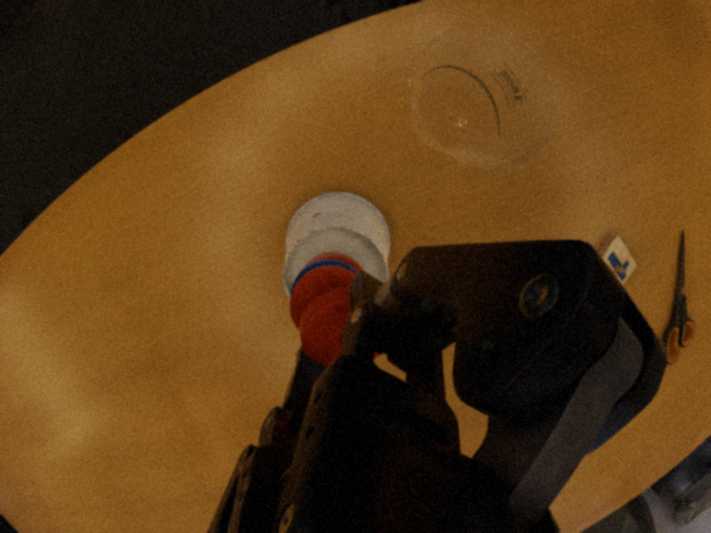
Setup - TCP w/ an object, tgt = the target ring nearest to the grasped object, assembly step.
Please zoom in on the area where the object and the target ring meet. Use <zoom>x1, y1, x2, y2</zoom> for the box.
<zoom>230, 220, 420, 410</zoom>
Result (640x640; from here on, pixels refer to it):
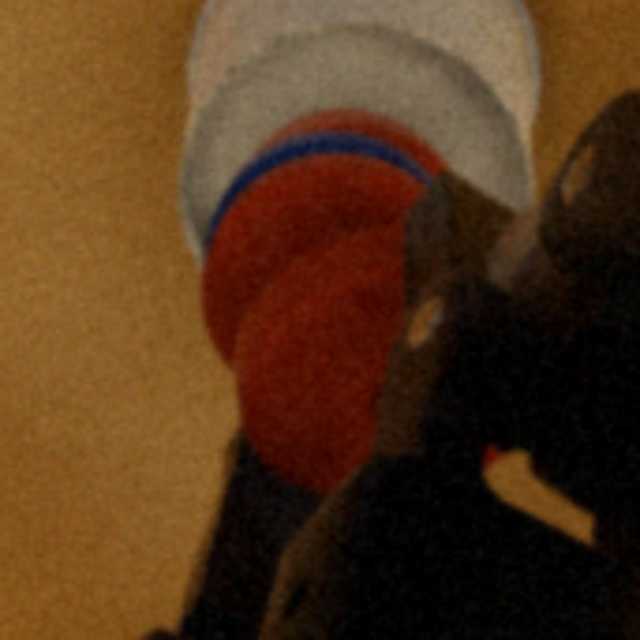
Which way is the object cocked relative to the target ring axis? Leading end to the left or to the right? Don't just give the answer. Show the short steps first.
Leading end at [384, 349]
10 mm back along its center line: [401, 401]
If it were straight, that would be at [384, 383]
The difference has a component of 18.0 px to the right
At about 8.65 px/mm, that's 18.0 / 8.65 = 2.1 mm
Its back end leans asin(2.1 / 10) = 12° that way, so its leading end points to the left
Final answer: Left
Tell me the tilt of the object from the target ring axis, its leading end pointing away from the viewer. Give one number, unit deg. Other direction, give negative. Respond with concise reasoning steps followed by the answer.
Leading end at [384, 349]
10 mm back along its center line: [401, 401]
If it were straight, that would be at [384, 383]
The difference has a component of 18.6 px away from the viewer
At about 7.74 px/mm, that's 18.6 / 7.74 = 2.4 mm
Its back end leans asin(2.4 / 10) = 14° that way, so its leading end points toward the viewer
Final answer: -14
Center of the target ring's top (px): [336, 302]
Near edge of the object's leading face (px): [400, 219]
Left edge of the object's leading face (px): [232, 361]
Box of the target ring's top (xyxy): [202, 171, 473, 422]
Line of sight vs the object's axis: 40°
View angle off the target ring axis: 22°
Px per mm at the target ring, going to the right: 7.4
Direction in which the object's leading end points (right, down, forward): [-0.23, -0.48, 0.85]
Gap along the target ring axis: 15.4 mm
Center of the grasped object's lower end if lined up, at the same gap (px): [332, 347]
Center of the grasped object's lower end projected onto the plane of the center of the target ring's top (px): [384, 303]
